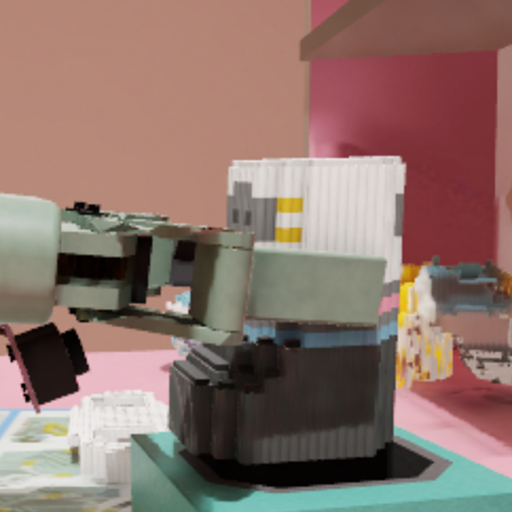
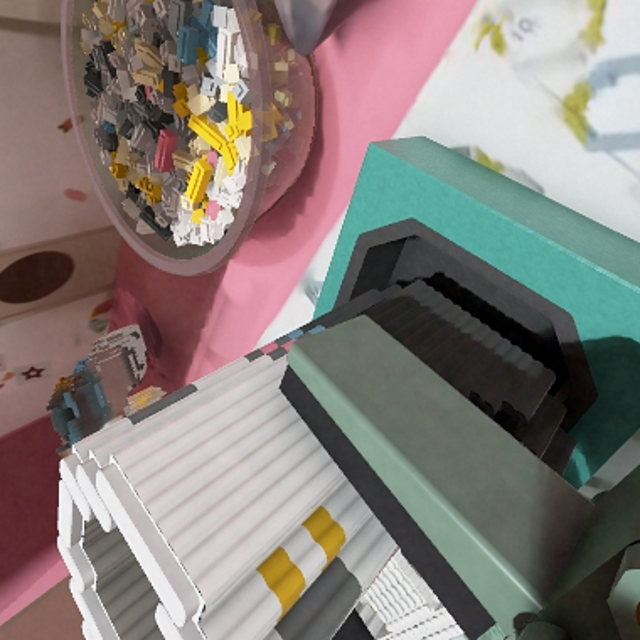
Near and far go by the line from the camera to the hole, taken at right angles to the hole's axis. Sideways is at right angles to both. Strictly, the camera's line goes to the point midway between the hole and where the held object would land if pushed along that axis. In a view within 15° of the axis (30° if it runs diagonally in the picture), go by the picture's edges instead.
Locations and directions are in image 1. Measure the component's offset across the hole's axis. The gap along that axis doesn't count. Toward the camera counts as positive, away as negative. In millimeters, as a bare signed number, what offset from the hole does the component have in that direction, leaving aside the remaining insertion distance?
-5.2
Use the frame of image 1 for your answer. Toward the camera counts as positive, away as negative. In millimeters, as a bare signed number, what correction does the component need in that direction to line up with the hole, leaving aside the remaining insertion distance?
5.2
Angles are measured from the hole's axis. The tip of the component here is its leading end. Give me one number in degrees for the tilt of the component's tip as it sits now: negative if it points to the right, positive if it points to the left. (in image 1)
+2°
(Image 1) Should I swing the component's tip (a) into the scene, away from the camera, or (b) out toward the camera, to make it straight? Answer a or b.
b
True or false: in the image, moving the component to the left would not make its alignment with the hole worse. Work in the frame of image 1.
False
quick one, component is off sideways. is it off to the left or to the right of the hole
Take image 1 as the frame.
to the left
